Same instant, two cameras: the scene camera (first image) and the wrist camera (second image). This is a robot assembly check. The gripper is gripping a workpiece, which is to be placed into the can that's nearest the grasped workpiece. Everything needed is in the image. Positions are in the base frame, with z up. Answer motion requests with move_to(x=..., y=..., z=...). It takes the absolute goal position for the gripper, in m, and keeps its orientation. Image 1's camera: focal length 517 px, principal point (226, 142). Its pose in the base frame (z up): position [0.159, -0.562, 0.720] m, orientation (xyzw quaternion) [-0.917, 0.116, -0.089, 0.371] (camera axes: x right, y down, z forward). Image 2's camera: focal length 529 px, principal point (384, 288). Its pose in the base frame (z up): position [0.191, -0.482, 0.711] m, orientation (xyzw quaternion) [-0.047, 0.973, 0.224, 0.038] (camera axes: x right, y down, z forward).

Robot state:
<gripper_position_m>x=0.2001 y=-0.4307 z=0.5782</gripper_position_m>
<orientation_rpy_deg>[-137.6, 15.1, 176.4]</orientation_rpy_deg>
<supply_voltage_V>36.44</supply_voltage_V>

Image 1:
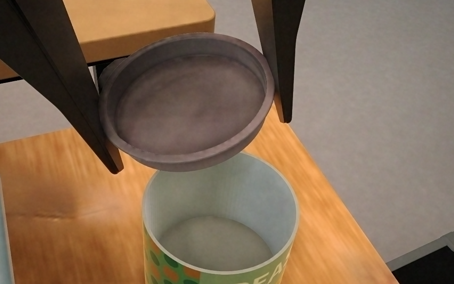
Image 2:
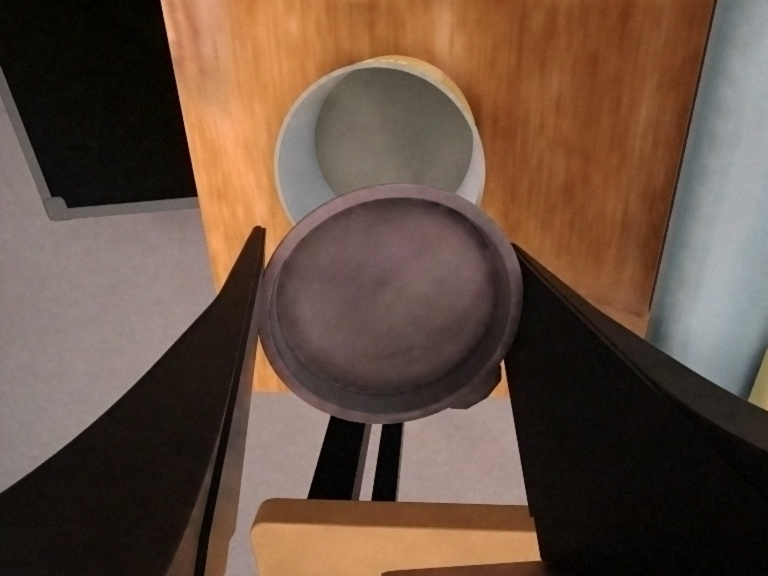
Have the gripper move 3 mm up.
move_to(x=0.2001, y=-0.4307, z=0.5812)
